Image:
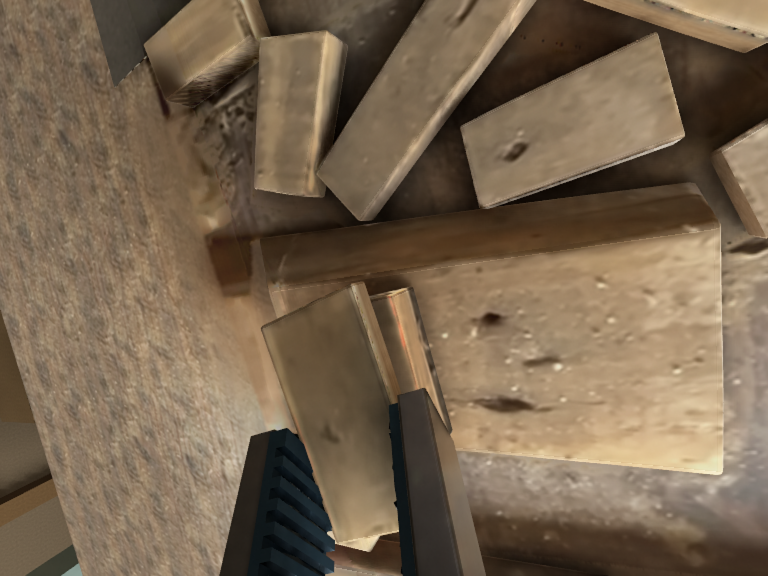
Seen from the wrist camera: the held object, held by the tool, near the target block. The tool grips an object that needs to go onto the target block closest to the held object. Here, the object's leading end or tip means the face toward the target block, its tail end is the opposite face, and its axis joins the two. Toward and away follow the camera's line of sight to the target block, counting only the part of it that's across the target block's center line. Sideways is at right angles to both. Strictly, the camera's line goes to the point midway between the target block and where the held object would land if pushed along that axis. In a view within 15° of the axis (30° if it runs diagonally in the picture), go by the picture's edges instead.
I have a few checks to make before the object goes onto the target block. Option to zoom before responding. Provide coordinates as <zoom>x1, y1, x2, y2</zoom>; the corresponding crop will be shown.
<zoom>180, 160, 540, 520</zoom>
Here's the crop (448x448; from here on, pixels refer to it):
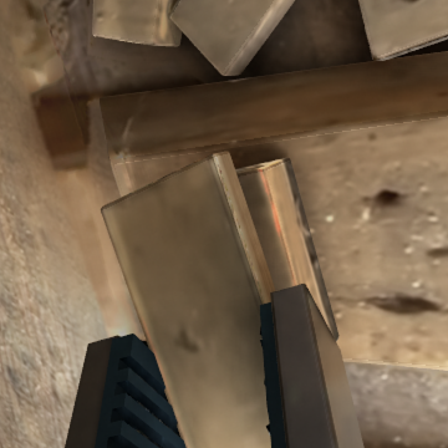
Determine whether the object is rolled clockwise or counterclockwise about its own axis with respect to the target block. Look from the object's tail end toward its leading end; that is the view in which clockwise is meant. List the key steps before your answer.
Across its leading end, its midline runs from (175, 169) to (262, 425)
Matched to the target block, that would run from (183, 166) to (254, 427)
So it's rolled about 4° counterclockwise
=> counterclockwise
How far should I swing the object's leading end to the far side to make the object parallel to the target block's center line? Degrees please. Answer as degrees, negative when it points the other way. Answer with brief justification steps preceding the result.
Leading end at (219, 297)
10 mm back along its center line: (205, 316)
If it were straight, that would be at (192, 320)
The difference has a component of 11.7 px to the near side
At about 4.41 px/mm, that's 11.7 / 4.41 = 2.7 mm
Its tail end leans asin(2.7 / 10) = 16° that way, so its leading end points to the far side
=> -16
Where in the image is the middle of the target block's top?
(241, 276)
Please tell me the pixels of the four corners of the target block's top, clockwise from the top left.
(166, 187), (264, 164), (321, 372), (221, 375)
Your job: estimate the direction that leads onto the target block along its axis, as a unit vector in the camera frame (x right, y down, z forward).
[0.43, -0.17, 0.89]
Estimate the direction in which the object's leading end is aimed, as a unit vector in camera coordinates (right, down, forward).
[0.17, -0.07, 0.98]
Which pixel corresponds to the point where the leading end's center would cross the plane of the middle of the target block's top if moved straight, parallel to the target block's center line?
(243, 277)
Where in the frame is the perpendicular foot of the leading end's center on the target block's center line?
(216, 296)
